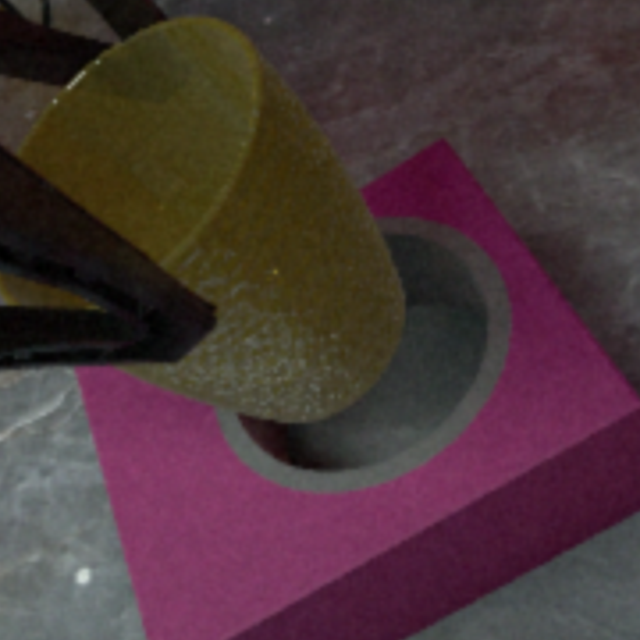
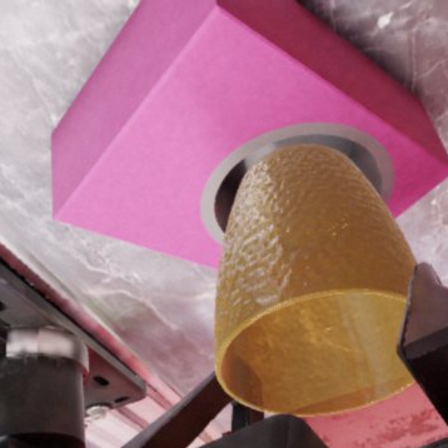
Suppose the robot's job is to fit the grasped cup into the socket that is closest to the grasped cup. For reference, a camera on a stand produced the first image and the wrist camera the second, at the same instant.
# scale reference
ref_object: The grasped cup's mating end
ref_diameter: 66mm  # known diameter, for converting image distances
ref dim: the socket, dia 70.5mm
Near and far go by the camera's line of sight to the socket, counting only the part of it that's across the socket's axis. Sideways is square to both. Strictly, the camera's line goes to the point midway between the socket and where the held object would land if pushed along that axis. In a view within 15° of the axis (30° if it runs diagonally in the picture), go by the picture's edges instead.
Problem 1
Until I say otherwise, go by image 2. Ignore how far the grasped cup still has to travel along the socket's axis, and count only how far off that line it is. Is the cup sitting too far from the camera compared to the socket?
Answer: No
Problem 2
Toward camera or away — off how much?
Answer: 8 mm toward the camera.
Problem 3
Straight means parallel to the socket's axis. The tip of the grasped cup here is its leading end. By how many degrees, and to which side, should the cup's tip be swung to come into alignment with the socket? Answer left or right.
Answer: 5 degrees, left
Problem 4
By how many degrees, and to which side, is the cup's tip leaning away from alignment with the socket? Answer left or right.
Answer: 5 degrees, right
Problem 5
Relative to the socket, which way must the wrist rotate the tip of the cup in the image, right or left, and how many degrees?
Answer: Left, 5 degrees
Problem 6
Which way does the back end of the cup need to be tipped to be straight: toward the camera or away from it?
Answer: The back end needs to be tipped away from the camera.
